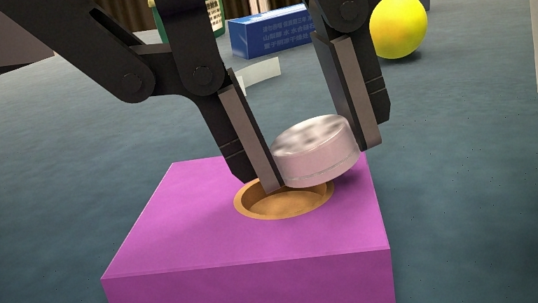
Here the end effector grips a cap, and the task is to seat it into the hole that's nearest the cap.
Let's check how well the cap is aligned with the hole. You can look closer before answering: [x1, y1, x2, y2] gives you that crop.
[170, 33, 440, 303]
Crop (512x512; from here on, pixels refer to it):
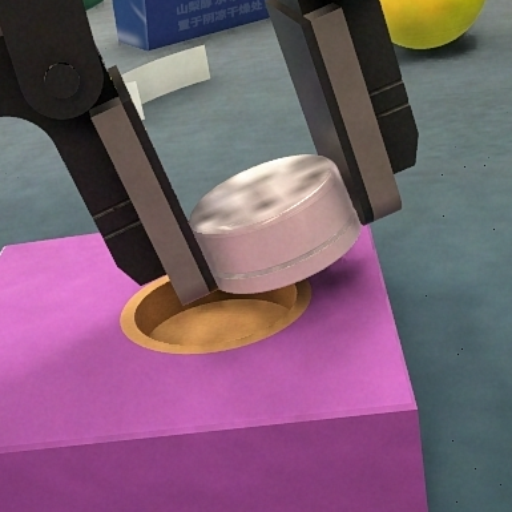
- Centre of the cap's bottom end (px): [284, 250]
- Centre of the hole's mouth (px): [215, 302]
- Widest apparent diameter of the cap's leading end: 160 px
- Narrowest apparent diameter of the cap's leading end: 65 px
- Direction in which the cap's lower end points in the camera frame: [0.38, 0.86, 0.34]
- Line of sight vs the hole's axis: 63 degrees
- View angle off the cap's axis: 66 degrees
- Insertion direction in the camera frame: [0.18, 0.91, 0.37]
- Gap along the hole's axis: 7.7 mm
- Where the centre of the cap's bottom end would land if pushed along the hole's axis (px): [290, 289]
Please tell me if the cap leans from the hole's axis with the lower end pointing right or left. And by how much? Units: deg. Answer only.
12 degrees right
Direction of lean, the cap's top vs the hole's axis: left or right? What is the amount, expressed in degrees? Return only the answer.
12 degrees left
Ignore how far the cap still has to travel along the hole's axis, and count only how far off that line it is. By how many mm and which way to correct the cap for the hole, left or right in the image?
13.6 mm left
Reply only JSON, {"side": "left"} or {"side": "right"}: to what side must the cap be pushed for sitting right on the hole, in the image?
{"side": "left"}
